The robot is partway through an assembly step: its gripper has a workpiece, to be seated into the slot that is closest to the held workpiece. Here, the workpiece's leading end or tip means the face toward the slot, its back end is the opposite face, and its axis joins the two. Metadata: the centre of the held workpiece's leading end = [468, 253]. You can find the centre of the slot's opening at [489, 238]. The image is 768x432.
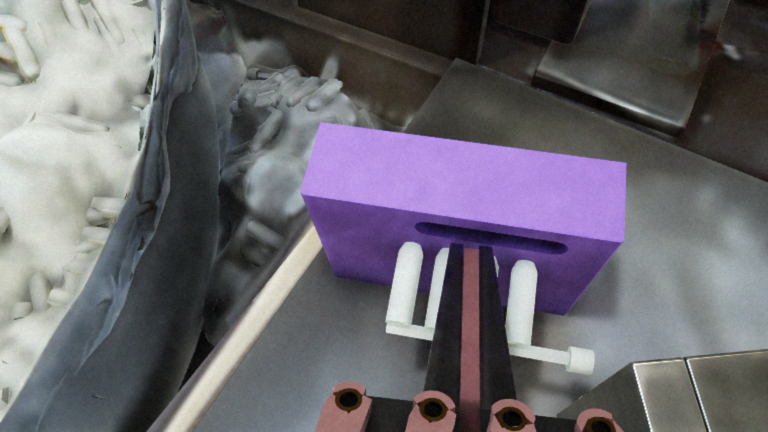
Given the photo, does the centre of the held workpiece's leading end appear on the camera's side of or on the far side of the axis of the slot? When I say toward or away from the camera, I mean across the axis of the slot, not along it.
Far side
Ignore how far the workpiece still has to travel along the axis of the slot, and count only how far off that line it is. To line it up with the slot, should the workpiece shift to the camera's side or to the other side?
the camera's side
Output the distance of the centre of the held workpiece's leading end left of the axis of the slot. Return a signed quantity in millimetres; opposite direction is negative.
6
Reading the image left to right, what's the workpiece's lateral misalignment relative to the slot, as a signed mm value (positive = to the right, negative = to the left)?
-6 mm
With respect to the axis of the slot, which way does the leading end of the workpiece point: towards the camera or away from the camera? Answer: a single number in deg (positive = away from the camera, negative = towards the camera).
-3
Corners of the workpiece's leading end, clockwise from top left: [401, 239], [538, 261], [534, 267], [402, 246]
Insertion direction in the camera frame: [0.20, -0.89, 0.41]
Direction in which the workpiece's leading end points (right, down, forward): [0.19, -0.91, 0.36]
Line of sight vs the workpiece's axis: 71°
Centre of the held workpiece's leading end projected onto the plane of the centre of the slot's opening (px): [468, 252]
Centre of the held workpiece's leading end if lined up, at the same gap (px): [489, 240]
